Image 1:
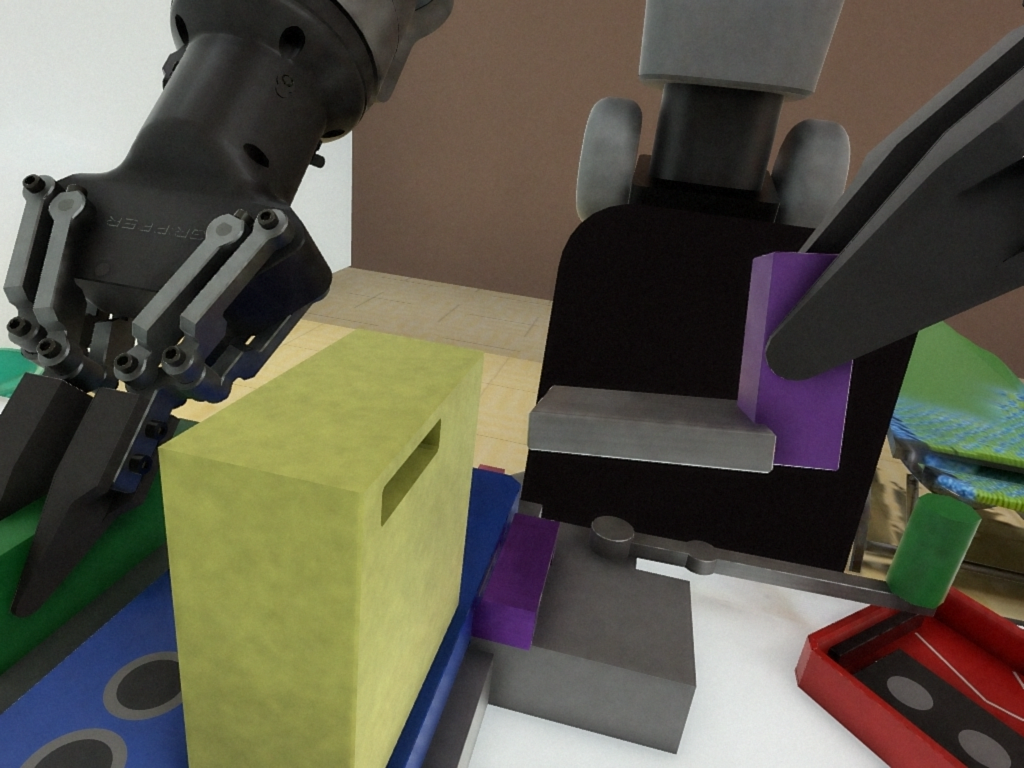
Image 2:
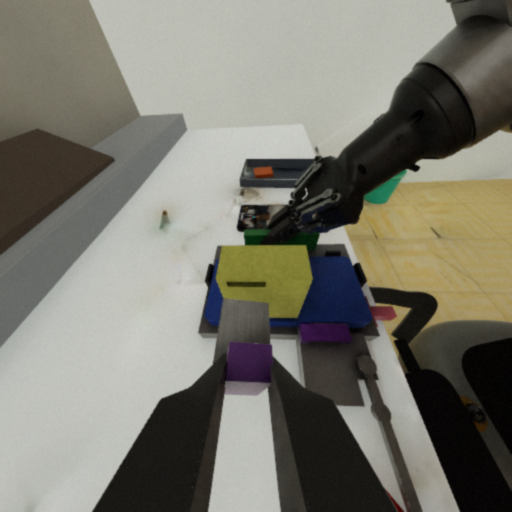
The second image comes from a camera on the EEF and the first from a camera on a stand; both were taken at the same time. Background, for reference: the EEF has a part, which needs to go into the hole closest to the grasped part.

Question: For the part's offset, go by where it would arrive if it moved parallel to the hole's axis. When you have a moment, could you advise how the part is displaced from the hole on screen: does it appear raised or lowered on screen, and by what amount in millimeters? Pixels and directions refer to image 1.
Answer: Raised, 13.1 mm
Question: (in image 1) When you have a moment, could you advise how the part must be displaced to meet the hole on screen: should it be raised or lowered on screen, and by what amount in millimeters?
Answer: Lowered, 13.1 mm
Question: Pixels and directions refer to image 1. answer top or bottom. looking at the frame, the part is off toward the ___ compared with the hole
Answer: top
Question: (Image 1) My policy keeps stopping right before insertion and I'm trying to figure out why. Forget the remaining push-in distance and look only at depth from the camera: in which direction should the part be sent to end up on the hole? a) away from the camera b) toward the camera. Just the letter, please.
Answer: a
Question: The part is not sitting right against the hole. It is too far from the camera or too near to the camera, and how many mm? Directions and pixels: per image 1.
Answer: Too near to the camera, by 4.5 mm.
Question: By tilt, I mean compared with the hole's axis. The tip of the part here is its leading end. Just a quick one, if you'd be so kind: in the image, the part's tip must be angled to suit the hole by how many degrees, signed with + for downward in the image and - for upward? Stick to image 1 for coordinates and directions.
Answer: -5.8°
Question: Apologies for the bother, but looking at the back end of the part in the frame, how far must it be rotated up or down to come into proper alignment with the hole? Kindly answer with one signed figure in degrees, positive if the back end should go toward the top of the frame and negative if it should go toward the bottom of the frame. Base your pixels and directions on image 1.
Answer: -5.8°
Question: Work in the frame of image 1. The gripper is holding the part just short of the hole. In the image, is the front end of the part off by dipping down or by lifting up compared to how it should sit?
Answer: down
